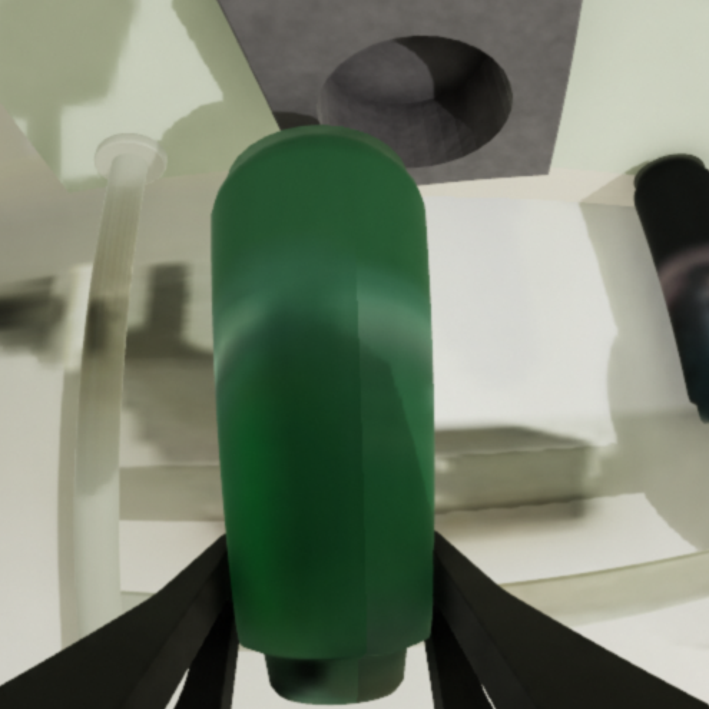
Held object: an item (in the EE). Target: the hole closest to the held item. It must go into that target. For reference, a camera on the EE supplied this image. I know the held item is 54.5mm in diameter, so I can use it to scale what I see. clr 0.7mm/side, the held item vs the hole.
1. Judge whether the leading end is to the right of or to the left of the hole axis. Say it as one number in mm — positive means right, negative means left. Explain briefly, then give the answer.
Leading end at (317, 190), hole at (416, 110)
Gap along the axis ≈ 24.6 mm
Pushed straight in, it lands at (315, 124)
Its miss has a component of 101.8 px left
Scale that way ≈ 3.5 px/mm
Offset = 101.8 / 3.5 = 29.1 mm
Final answer: -29.1

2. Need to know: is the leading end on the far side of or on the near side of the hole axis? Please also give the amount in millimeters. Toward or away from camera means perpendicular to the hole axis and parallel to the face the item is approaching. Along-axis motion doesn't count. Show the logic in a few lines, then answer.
Leading end at (317, 190), hole at (416, 110)
Gap along the axis ≈ 24.6 mm
Pushed straight in, it lands at (315, 124)
Its miss has a component of 5.9 px to the far side
Scale that way ≈ 2.3 px/mm
Offset = 5.9 / 2.3 = 2.6 mm
Final answer: Far side, 2.6 mm

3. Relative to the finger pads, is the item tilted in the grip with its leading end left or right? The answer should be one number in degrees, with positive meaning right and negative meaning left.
-1

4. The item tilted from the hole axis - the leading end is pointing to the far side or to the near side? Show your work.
If it were straight, the item would be seen about 54° from end-on
It's seen about 50° from end-on
Its back end leans 54 - 50 = 4° to the near side, so its leading end points to the far side
Final answer: Far side

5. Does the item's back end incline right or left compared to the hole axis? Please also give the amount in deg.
Right, 1°

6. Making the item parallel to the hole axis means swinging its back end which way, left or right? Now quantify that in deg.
Left, 1°
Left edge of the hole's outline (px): (317, 118)
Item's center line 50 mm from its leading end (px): (323, 364)
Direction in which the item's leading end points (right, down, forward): [-0.04, -0.95, 0.32]
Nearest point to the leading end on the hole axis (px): (427, 176)
